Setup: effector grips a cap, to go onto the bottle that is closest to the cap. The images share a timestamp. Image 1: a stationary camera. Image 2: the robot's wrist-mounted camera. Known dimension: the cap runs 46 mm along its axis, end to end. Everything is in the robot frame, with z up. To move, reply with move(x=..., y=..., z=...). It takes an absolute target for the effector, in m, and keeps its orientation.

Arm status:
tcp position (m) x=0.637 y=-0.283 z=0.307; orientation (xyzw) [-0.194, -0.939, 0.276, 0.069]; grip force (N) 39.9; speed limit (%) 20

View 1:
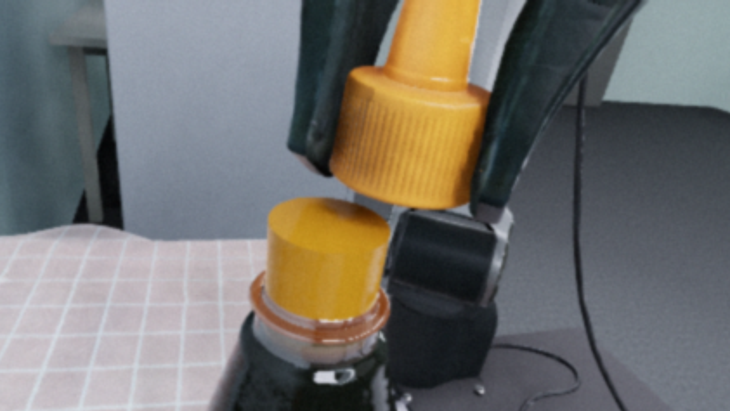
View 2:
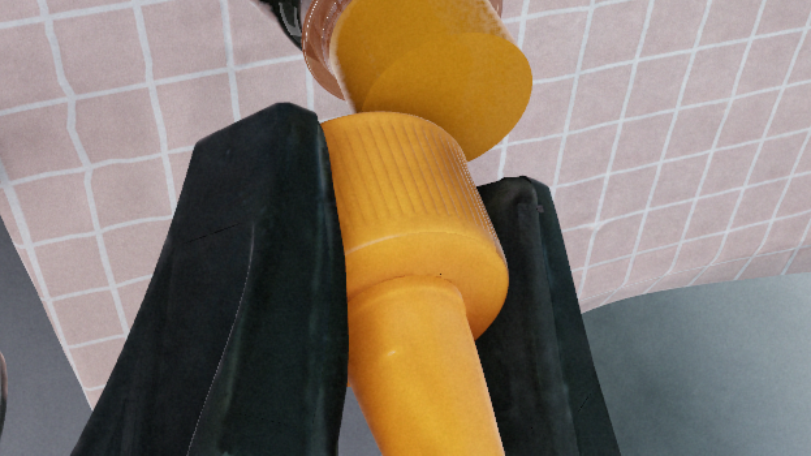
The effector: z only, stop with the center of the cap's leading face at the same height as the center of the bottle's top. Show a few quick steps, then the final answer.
Now at x=0.637 y=-0.283 z=0.307
Move by x=0.000 y=0.000 z=-0.008
x: 0.637 + 0.000 = 0.637
y: -0.283 + 0.000 = -0.283
z: 0.307 - 0.008 = 0.299
Answer: move(x=0.637, y=-0.283, z=0.299)
